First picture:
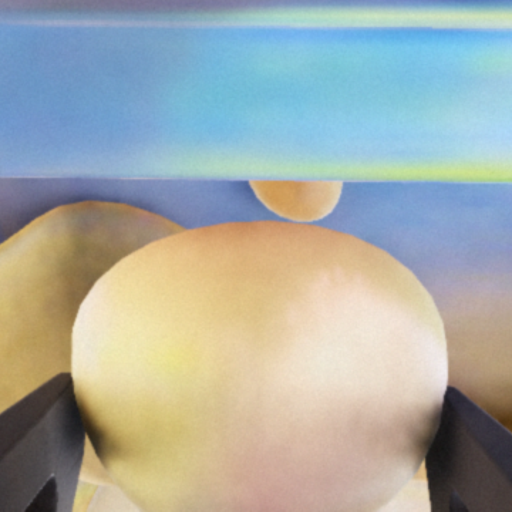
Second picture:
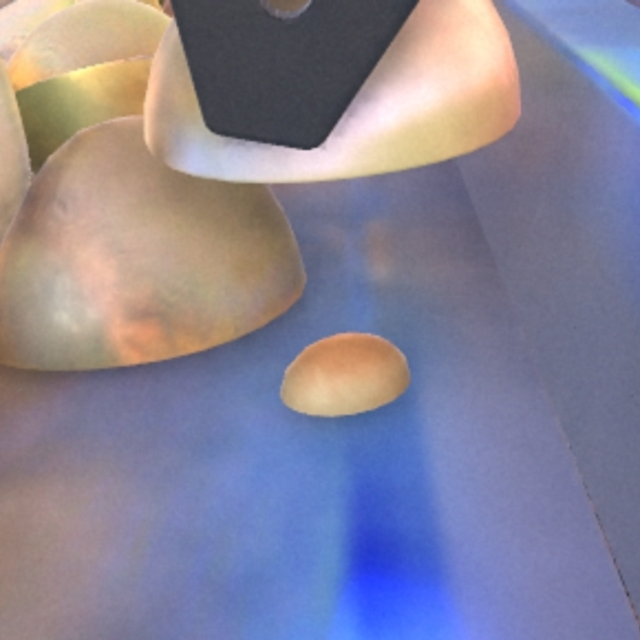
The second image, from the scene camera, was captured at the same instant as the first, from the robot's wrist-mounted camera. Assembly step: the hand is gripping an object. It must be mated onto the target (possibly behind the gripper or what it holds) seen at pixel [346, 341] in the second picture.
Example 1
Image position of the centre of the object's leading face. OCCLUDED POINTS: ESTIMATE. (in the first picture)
(261, 357)
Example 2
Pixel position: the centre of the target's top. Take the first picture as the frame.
(293, 195)
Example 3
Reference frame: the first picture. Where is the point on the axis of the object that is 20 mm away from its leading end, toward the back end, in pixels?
(258, 482)
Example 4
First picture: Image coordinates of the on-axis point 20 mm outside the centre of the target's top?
(295, 269)
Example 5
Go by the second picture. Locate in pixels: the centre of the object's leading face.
(323, 121)
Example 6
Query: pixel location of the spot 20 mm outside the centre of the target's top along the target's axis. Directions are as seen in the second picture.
(346, 230)
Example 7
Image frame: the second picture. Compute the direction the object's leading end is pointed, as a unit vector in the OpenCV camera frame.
[0.12, 0.83, 0.54]
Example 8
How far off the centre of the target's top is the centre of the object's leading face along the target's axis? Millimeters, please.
36 mm
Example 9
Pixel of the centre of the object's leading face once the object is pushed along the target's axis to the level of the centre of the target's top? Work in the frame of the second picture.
(325, 327)
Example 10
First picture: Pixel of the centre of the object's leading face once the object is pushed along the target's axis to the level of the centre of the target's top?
(265, 210)
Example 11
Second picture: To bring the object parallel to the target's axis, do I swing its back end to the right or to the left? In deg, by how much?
right, 1.5 degrees
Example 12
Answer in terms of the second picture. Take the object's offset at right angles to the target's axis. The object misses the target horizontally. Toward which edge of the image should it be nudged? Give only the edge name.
right
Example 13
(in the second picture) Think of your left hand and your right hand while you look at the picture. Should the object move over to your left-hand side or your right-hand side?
It should move over to the right-hand side.
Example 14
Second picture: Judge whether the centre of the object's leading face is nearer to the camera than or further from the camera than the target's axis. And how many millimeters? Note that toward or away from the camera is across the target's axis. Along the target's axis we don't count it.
further, 5 mm
